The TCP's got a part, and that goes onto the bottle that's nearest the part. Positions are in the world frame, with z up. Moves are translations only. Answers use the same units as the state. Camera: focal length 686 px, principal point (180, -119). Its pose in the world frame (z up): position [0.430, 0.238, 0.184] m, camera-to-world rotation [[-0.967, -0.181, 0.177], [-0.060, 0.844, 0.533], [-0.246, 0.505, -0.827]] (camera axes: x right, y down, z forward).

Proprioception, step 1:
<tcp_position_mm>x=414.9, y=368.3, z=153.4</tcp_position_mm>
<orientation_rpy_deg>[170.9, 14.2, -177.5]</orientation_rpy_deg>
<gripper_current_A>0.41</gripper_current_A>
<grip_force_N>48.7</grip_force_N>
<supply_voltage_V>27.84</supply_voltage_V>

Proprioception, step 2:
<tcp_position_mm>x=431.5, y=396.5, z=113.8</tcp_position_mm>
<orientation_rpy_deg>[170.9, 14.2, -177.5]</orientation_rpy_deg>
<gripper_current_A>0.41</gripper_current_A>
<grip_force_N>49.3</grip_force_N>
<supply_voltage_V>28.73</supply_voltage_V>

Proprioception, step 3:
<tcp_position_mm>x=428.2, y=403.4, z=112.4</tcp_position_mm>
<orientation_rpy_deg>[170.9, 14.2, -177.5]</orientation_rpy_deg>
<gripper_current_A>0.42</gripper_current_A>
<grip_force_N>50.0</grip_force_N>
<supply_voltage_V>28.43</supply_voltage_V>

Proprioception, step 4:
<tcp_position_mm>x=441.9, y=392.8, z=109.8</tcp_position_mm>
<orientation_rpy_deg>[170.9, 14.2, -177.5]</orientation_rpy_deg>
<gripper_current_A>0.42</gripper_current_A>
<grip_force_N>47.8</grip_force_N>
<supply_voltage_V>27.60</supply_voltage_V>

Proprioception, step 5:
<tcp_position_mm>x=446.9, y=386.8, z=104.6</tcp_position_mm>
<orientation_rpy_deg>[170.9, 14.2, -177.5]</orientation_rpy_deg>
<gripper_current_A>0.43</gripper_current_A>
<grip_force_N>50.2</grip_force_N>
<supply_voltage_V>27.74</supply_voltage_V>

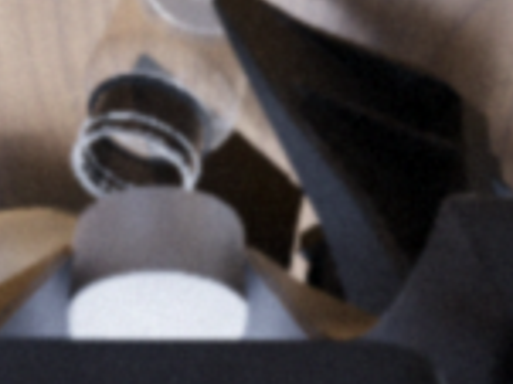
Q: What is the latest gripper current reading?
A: 0.43 A
